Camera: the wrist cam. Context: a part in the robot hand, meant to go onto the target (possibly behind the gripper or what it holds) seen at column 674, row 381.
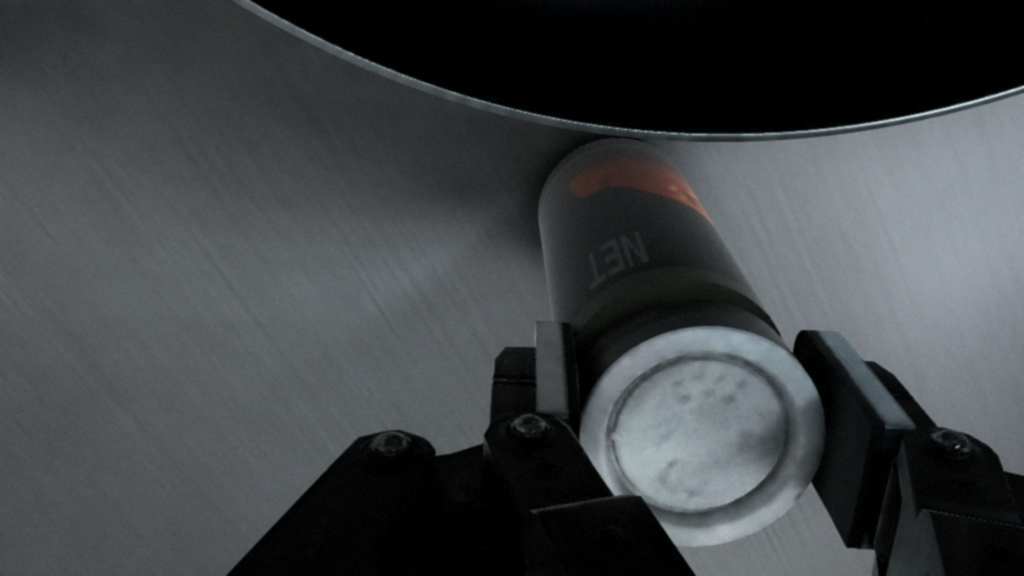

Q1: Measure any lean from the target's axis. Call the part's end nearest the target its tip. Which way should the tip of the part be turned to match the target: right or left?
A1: Right
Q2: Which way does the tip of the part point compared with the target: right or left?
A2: Left
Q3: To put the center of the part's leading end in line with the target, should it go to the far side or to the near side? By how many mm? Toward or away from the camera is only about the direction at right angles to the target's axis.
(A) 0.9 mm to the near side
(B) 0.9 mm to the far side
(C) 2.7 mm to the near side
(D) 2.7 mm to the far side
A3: C
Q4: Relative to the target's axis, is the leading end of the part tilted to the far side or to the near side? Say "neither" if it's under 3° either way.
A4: far side
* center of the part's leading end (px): [685, 406]
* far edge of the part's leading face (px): [717, 499]
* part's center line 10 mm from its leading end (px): [697, 434]
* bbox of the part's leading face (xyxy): [571, 299, 801, 504]
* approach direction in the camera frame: [-0.01, -0.43, 0.90]
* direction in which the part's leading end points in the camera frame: [-0.01, -0.34, 0.94]
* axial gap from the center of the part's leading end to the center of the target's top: 4.5 mm
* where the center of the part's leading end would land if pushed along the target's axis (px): [681, 392]
